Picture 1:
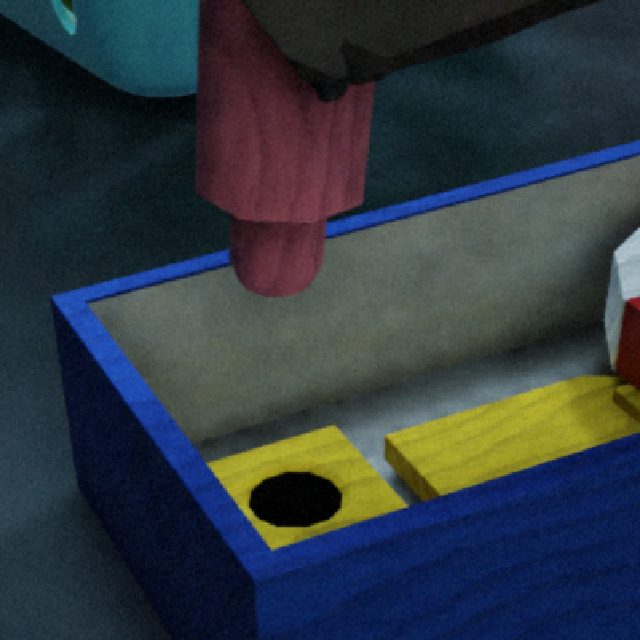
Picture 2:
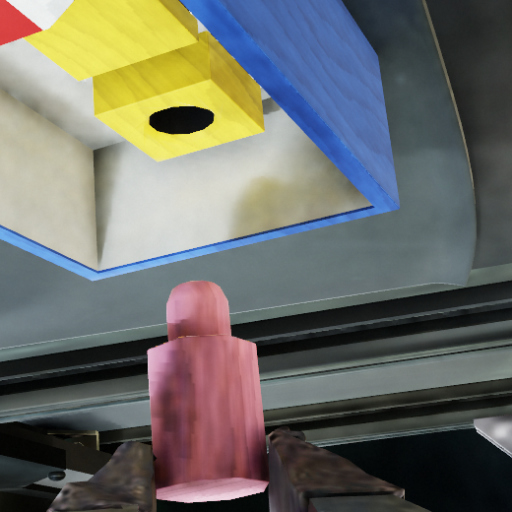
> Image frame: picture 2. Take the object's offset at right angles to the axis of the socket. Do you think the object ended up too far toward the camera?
No
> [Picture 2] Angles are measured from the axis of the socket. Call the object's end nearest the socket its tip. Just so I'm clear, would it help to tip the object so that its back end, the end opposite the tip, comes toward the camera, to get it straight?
No
